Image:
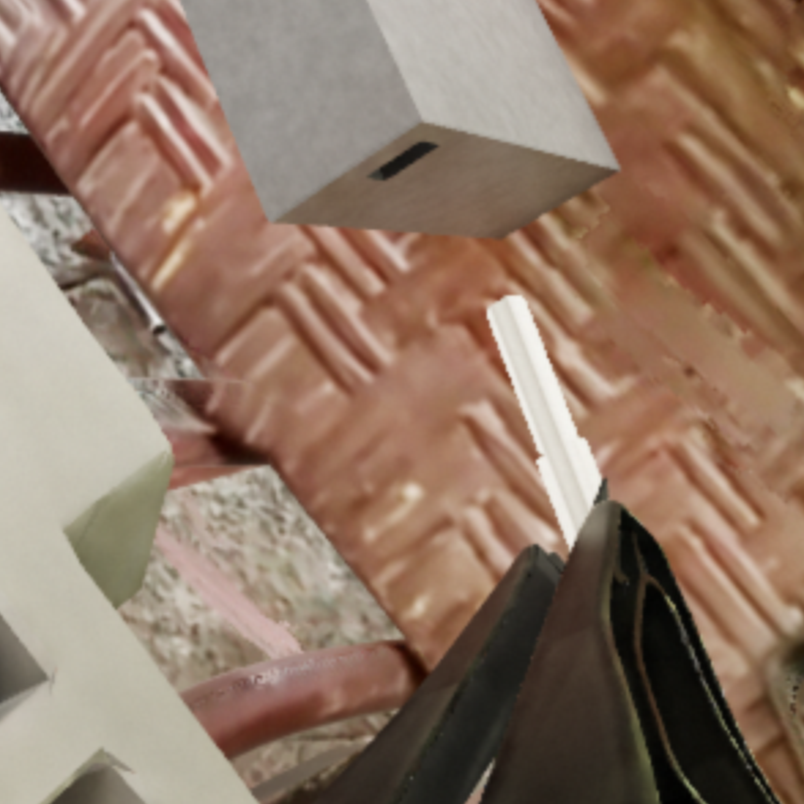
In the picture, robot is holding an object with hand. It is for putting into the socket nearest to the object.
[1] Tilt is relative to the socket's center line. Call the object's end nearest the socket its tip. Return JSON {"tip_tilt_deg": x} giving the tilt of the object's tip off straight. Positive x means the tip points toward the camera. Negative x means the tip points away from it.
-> {"tip_tilt_deg": -8}
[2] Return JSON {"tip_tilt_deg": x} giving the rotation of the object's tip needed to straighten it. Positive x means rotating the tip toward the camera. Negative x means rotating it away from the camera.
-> {"tip_tilt_deg": 8}
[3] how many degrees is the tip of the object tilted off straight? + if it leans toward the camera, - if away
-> -8°
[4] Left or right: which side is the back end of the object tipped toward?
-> Left
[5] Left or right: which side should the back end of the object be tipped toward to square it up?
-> Right
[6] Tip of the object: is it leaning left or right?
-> Right.
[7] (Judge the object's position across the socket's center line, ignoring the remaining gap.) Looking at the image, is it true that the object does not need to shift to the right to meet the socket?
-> Yes
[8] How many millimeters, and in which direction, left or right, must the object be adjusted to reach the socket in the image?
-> 5 mm, left
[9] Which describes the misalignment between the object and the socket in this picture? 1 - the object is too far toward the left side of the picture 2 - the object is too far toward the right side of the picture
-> 2
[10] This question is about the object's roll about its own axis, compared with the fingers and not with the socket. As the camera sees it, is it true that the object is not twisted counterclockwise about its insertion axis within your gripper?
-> No
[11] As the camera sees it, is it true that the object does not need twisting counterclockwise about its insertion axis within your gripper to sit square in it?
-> Yes
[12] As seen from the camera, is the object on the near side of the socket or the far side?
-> far
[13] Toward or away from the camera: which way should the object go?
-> Toward the camera
